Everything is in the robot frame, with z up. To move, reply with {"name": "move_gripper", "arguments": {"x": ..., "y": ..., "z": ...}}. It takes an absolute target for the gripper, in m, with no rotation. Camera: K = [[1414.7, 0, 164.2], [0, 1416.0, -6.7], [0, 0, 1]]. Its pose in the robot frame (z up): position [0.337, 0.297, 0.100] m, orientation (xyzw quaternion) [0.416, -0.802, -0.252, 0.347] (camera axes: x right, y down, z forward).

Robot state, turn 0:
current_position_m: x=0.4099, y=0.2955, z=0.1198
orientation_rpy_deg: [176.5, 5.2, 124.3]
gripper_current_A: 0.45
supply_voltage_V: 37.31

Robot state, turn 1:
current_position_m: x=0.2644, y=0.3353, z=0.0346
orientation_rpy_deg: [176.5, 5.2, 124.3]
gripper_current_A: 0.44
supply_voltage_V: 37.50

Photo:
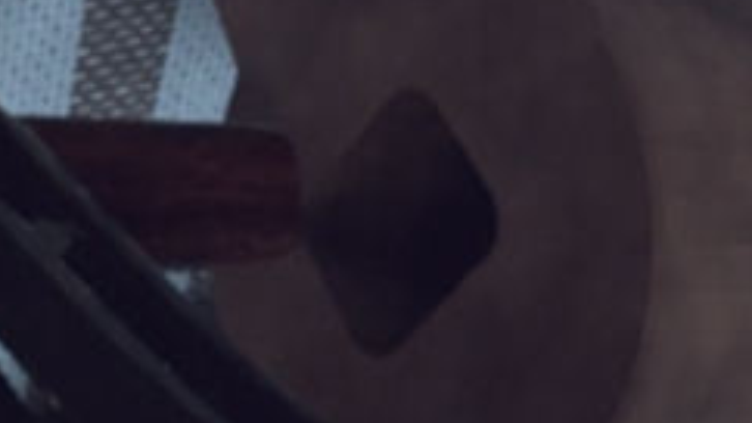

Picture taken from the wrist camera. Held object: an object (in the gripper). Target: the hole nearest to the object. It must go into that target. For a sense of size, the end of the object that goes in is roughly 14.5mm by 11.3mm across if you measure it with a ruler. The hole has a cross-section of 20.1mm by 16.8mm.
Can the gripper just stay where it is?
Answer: {"name": "move_gripper", "arguments": {"x": 0.2644, "y": 0.3353, "z": 0.0346}}

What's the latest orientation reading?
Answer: [176.5, 5.2, 124.3]

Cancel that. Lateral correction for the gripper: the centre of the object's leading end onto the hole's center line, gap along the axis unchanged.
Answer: {"name": "move_gripper", "arguments": {"x": 0.2669, "y": 0.3316, "z": 0.0402}}
